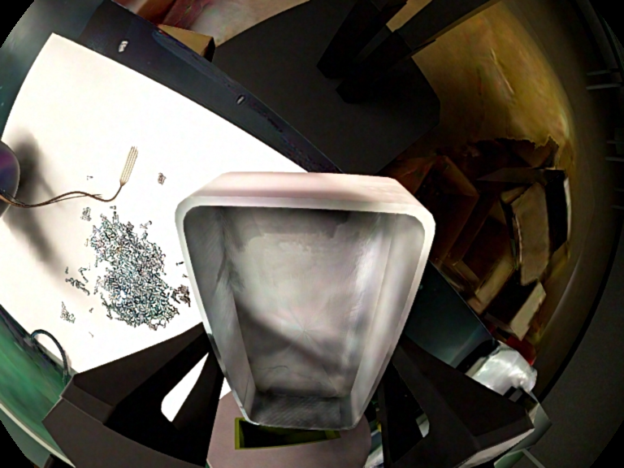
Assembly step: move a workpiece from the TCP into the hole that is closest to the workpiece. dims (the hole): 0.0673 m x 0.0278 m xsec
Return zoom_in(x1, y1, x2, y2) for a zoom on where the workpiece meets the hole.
zoom_in(50, 80, 430, 460)
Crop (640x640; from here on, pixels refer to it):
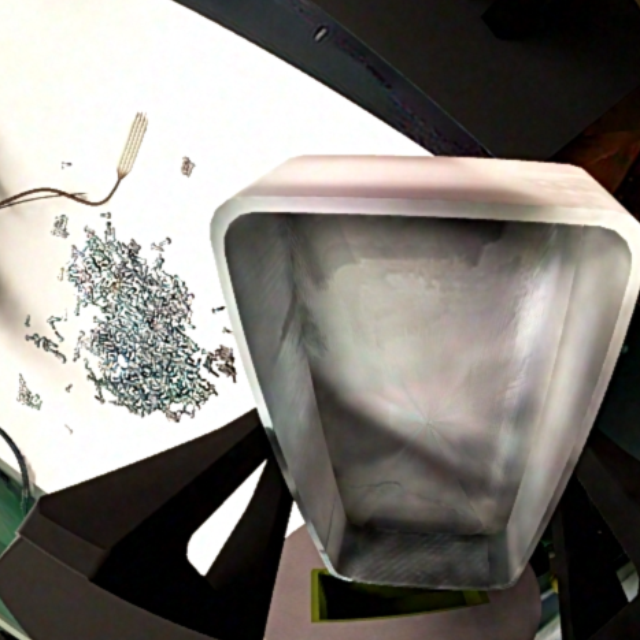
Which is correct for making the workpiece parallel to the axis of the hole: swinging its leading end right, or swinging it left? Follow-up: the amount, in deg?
Left, 1°
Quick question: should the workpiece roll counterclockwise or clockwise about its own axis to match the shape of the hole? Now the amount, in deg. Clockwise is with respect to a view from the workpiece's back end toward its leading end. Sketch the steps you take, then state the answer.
Across its leading end, its midline runs from [345, 550] to [503, 559]
Matched to the hole, that would run from [345, 567] to [499, 543]
So it's rolled about 14° clockwise
Answer: Counterclockwise, 14°
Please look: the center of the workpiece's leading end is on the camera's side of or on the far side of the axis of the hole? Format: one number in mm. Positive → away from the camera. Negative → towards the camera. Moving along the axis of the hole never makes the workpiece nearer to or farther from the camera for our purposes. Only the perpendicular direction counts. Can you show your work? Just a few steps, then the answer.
Leading end at [424, 558], hole at [396, 589]
Gap along the axis ≈ 29.0 mm
Pushed straight in, it lands at [423, 596]
Its miss has a component of 7.2 px towards the camera
Scale that way ≈ 1.77 px/mm
Offset = 7.2 / 1.77 = 4.1 mm
Answer: -4.1
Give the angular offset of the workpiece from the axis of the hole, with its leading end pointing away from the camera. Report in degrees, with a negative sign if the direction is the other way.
15
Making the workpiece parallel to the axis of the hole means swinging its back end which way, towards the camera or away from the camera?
Away
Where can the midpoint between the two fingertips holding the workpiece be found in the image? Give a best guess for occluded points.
[427, 412]
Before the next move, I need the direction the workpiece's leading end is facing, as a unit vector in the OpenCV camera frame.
[-0.03, 0.89, 0.45]
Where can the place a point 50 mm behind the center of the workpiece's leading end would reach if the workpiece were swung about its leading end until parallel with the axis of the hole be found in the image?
[424, 463]
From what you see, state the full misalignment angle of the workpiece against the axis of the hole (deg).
15°
